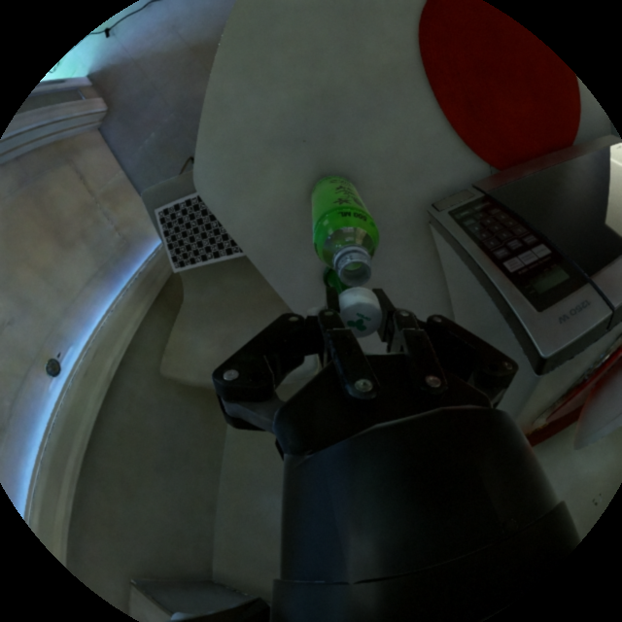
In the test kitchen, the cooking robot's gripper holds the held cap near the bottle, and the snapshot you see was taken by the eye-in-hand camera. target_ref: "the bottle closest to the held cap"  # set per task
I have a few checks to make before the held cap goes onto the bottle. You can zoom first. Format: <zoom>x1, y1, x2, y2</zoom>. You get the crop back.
<zoom>320, 250, 420, 350</zoom>
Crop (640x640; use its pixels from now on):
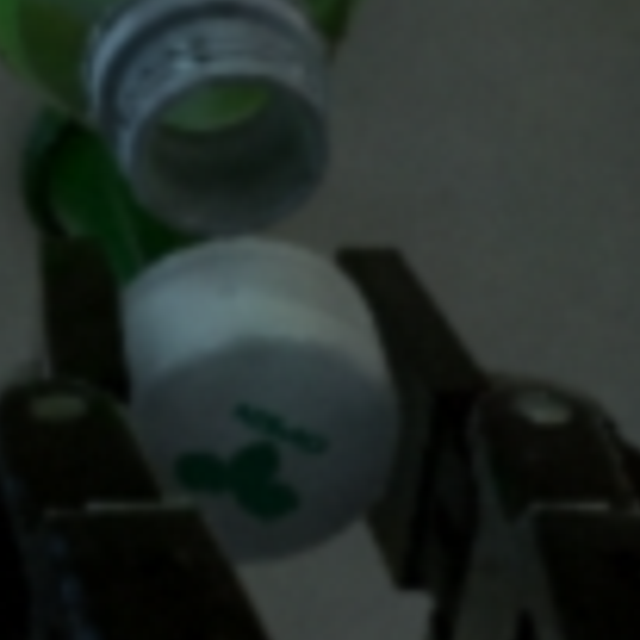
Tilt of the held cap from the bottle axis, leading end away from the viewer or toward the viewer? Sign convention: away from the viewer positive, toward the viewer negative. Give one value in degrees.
6
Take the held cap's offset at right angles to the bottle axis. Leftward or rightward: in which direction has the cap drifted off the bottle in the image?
Leftward
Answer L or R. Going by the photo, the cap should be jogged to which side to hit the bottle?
R
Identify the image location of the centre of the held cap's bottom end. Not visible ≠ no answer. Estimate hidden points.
[232, 353]
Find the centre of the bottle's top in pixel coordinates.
[229, 158]
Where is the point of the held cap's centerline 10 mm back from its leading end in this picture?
[246, 413]
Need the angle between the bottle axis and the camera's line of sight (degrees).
37
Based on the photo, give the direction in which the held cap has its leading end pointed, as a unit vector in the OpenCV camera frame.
[0.01, -0.61, 0.79]
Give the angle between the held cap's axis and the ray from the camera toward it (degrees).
37
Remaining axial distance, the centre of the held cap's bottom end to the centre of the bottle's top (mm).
36 mm
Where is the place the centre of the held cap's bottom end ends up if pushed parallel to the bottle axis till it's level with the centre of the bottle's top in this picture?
[190, 153]
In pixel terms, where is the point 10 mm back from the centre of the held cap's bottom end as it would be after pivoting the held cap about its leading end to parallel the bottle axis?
[246, 421]
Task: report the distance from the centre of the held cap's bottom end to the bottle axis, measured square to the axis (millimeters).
5
